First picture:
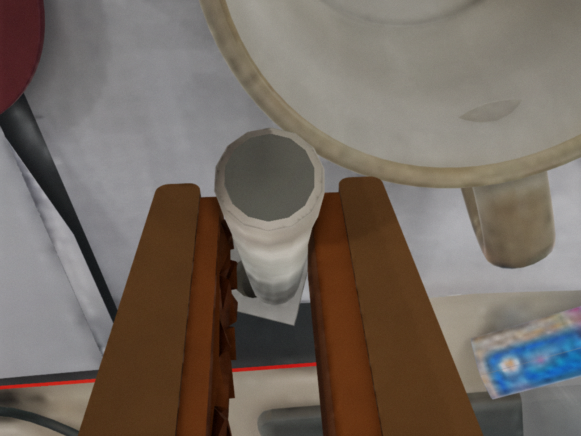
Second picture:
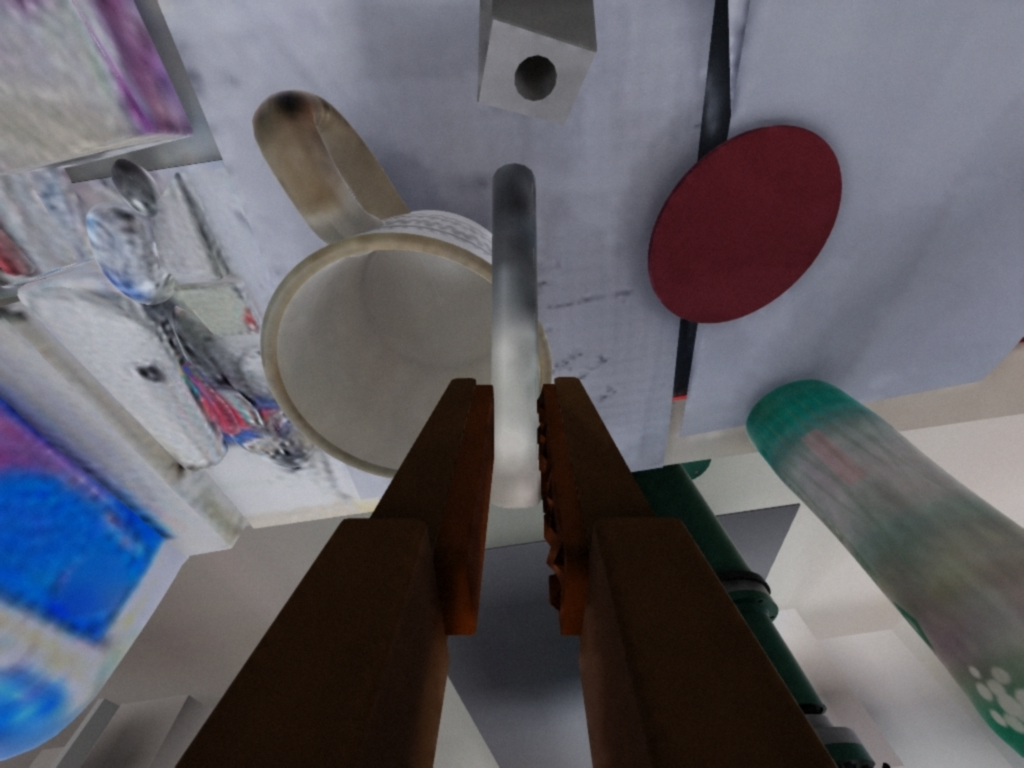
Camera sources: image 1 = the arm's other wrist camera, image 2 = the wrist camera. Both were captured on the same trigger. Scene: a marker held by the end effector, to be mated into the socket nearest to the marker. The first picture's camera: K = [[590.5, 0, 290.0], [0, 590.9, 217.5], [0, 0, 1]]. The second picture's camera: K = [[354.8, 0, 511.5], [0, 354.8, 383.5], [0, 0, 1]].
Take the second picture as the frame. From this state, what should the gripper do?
Swing the marker's rear end 4° toward the viewer, pivoting on its leading end. Move the marker 5.1 mm to the right and 2.9 mm away from the viewer. Then push it straight in.
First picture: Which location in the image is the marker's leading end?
(275, 281)
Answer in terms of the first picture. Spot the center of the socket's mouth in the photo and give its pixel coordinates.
(253, 276)
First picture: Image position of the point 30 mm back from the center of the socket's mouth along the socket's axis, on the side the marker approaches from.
(246, 267)
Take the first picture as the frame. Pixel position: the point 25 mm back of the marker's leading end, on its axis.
(273, 259)
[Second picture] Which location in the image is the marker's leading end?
(513, 177)
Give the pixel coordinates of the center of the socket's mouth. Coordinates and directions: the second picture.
(535, 79)
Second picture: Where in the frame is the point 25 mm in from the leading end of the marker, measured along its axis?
(514, 291)
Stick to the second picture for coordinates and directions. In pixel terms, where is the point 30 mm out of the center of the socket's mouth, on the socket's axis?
(538, 187)
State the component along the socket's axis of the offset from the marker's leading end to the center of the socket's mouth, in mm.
30.0
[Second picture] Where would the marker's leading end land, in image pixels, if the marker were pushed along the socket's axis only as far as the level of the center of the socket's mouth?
(513, 67)
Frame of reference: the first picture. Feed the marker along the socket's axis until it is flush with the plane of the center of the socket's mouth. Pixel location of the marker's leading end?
(275, 287)
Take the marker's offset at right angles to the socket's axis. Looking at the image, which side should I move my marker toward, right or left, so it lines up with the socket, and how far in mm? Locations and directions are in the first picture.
Left, 5.3 mm
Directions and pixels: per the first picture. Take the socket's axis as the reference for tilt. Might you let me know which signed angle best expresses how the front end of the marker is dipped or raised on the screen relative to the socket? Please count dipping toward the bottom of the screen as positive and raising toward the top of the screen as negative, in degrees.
+4°
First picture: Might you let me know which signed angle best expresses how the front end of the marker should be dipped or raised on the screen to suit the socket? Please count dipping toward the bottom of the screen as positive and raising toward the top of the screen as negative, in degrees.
-4°
